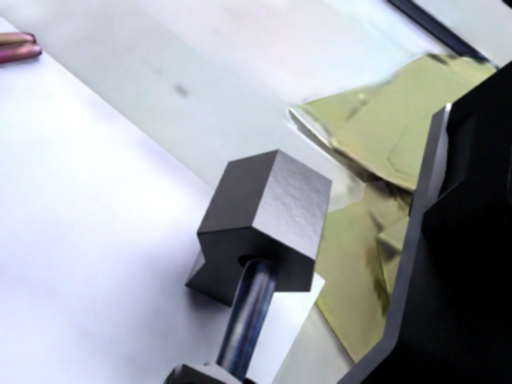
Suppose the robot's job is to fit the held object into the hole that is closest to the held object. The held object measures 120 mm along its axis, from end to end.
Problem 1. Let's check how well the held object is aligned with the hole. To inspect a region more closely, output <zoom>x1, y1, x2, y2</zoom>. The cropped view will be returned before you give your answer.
<zoom>170, 184, 370, 384</zoom>
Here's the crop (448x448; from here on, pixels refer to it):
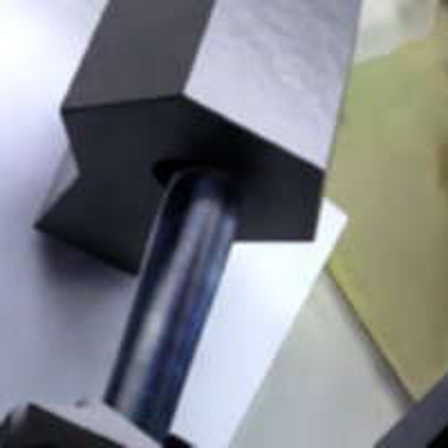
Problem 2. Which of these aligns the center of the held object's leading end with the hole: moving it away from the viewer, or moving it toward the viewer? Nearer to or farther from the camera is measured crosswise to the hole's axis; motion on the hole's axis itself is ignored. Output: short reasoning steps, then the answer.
Leading end at x=210, y=182, hole at x=190, y=180
Gap along the axis ≈ 1.3 mm
Pushed straight in, it lands at x=212, y=177
Its miss has a component of 9.2 px toward the viewer
Scale that way ≈ 2.21 px/mm
Offset = 9.2 / 2.21 = 4.2 mm
=> Away
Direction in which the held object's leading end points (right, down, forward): [0.29, -0.75, 0.60]
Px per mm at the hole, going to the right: 4.8
